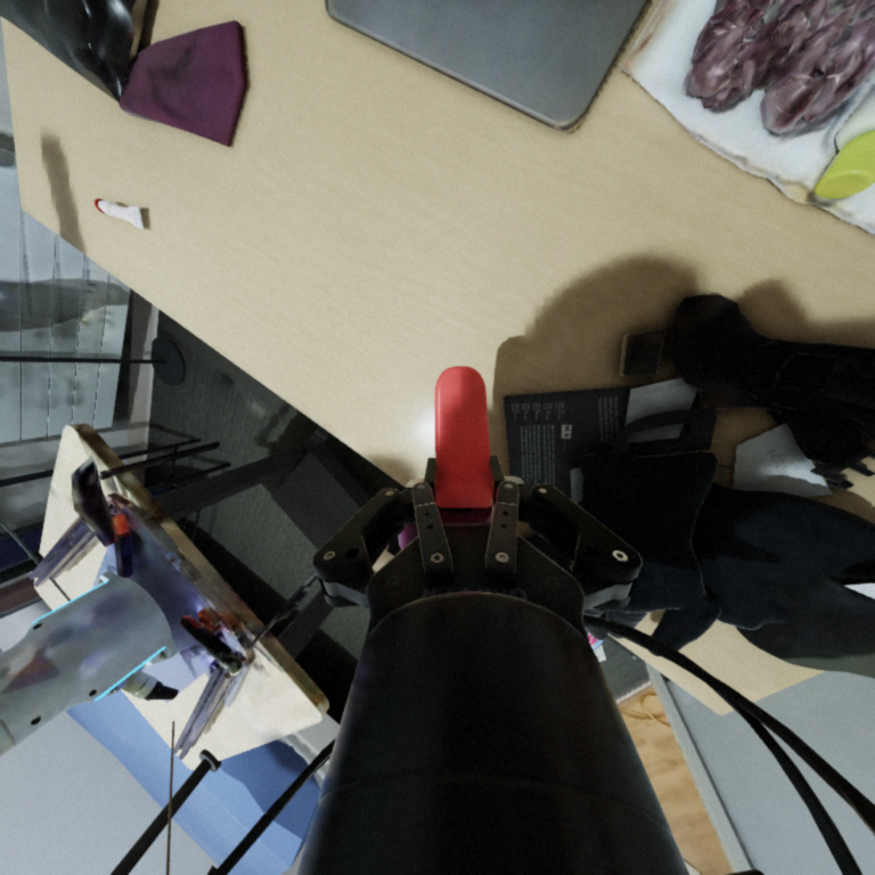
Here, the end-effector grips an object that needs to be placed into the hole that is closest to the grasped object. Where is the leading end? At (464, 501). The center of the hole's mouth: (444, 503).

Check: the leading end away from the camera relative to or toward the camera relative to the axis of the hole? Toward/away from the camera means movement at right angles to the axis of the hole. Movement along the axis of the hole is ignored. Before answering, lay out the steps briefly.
Leading end at (464, 501), hole at (444, 503)
Gap along the axis ≈ 3.2 mm
Pushed straight in, it lands at (464, 505)
Its miss has a component of 2.1 px toward the camera
Scale that way ≈ 0.62 px/mm
Offset = 2.1 / 0.62 = 3.4 mm
=> toward
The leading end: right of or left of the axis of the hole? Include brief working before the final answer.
Leading end at (464, 501), hole at (444, 503)
Gap along the axis ≈ 3.2 mm
Pushed straight in, it lands at (464, 505)
Its miss has a component of 19.8 px right
Scale that way ≈ 1.22 px/mm
Offset = 19.8 / 1.22 = 16.2 mm
=> right
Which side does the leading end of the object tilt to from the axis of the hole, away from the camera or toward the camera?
away
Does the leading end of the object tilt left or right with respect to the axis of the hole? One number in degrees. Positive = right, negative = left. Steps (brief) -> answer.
Leading end at (464, 501)
50 mm back along its center line: (462, 444)
If it were straight, that would be at (463, 442)
The difference has a component of 1.9 px left
At about 1.34 px/mm, that's 1.9 / 1.34 = 1.4 mm
Its rear end leans asin(1.4 / 50) = 2° that way, so its leading end points right
=> 2
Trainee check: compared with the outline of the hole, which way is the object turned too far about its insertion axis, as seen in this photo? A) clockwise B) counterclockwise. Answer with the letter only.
B
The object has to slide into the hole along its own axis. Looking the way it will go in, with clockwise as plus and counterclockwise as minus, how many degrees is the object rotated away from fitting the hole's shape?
-13°
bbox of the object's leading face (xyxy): [437, 495, 491, 508]
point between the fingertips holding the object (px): (462, 467)
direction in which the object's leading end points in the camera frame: [0.06, 0.94, 0.32]
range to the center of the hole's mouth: 21.7 cm
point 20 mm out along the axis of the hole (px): (443, 481)
